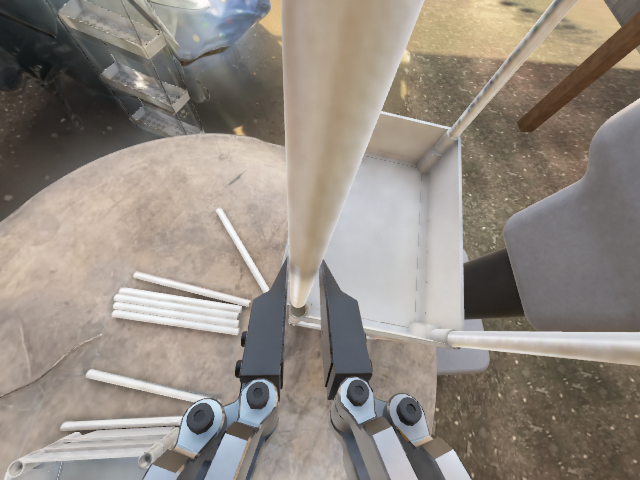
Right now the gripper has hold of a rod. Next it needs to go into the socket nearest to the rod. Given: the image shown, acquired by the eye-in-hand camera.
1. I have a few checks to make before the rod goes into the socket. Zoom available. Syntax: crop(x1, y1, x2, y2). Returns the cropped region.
crop(240, 260, 340, 360)
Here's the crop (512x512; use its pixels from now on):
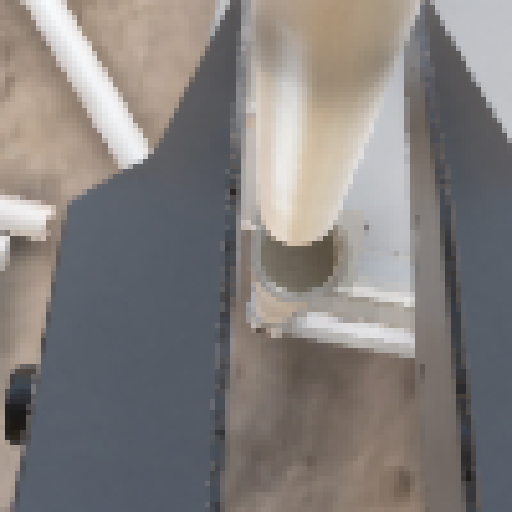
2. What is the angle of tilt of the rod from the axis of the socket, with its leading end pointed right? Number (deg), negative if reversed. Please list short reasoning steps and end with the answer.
Leading end at (299, 203)
50 mm back along its center line: (307, 153)
If it were straight, that would be at (312, 164)
The difference has a component of 4.6 px left
At about 7.1 px/mm, that's 4.6 / 7.1 = 0.6 mm
Its upper end leans asin(0.6 / 50) = 1° that way, so its leading end points right
So: 1
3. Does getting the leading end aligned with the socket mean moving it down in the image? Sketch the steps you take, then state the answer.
Leading end at (299, 203), socket at (300, 251)
Gap along the axis ≈ 9.7 mm
Pushed straight in, it lands at (297, 209)
Its miss has a component of 42.3 px up in the image
Scale that way ≈ 5.63 px/mm
Offset = 42.3 / 5.63 = 7.5 mm
So: Yes
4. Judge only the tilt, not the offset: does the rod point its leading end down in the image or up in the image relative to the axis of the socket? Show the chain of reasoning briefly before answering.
Leading end at (299, 203)
50 mm back along its center line: (307, 153)
If it were straight, that would be at (312, 164)
The difference has a component of 10.9 px up in the image
At about 7.16 px/mm, that's 10.9 / 7.16 = 1.5 mm
Its upper end leans asin(1.5 / 50) = 2° that way, so its leading end points down in the image
So: Down
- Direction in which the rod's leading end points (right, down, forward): [-0.10, 0.36, 0.93]
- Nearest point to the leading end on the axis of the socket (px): (302, 247)
